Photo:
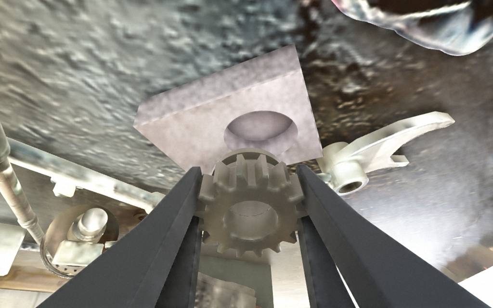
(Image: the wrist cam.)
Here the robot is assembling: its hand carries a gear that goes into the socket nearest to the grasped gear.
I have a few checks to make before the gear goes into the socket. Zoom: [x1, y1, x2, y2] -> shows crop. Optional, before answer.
[140, 50, 360, 270]
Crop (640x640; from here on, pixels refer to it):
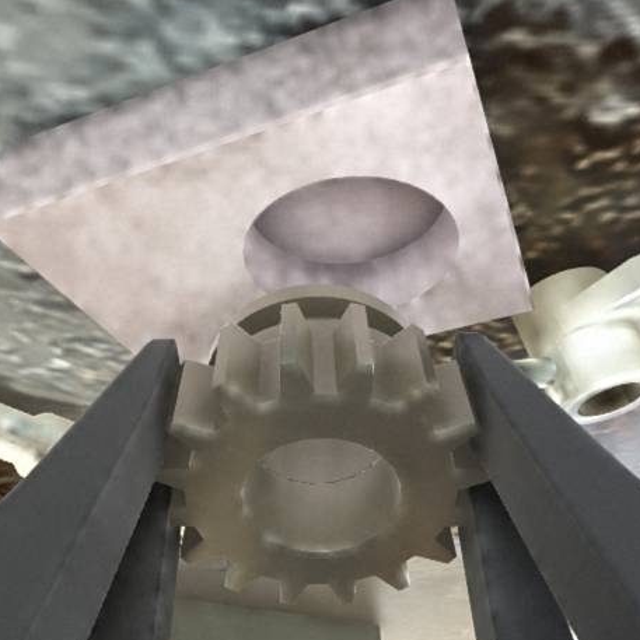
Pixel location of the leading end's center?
(316, 377)
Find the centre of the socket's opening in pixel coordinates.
(350, 253)
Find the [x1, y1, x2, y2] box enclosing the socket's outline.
[242, 175, 459, 315]
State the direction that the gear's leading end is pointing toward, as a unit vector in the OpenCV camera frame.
[-0.02, -0.54, 0.84]
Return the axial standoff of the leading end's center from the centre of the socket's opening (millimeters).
16.3
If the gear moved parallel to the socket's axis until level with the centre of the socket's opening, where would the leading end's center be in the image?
(312, 283)
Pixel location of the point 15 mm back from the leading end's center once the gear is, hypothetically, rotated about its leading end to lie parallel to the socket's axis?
(320, 481)
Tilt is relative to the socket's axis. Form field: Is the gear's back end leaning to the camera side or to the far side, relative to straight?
The back end leans 22° to the camera side.
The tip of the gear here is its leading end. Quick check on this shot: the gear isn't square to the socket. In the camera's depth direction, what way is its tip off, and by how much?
Away from the camera, 22°
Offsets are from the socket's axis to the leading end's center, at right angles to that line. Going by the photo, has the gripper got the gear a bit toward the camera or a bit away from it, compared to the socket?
A bit away from the camera, 6.3 mm.
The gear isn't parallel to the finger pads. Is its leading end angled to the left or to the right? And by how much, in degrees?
0 deg
